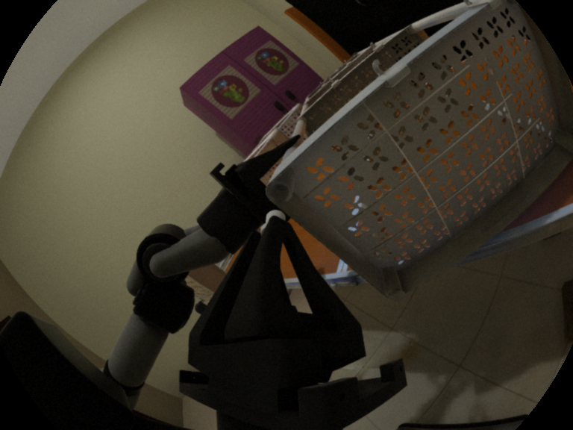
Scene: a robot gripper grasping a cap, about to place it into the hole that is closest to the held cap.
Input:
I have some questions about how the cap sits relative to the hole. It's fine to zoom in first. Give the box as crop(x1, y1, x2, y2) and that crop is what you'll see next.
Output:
crop(210, 160, 310, 260)
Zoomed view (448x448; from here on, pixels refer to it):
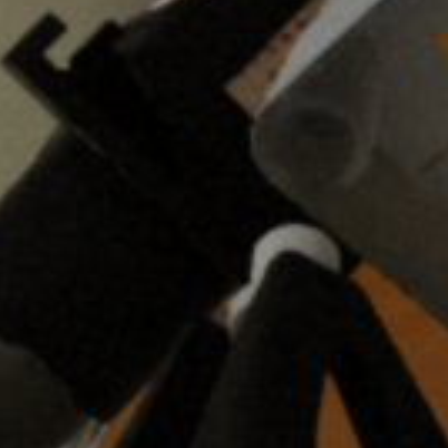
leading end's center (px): (296, 251)
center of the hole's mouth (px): (313, 146)
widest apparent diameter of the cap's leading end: 85 px
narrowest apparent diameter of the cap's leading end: 56 px
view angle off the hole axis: 30.7°
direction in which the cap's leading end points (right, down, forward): [-0.01, -0.74, 0.67]
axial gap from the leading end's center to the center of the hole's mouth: 1.64 cm
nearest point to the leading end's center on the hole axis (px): (297, 201)
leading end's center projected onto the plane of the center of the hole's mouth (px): (311, 194)

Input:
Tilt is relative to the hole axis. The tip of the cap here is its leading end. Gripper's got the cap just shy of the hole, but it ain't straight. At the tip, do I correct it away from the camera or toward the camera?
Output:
Away

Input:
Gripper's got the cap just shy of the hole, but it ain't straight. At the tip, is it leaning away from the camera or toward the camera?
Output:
Toward

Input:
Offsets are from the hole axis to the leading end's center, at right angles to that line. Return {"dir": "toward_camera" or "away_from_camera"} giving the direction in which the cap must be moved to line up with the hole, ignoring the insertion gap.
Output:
{"dir": "toward_camera"}

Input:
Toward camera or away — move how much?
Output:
8.9 mm toward the camera.
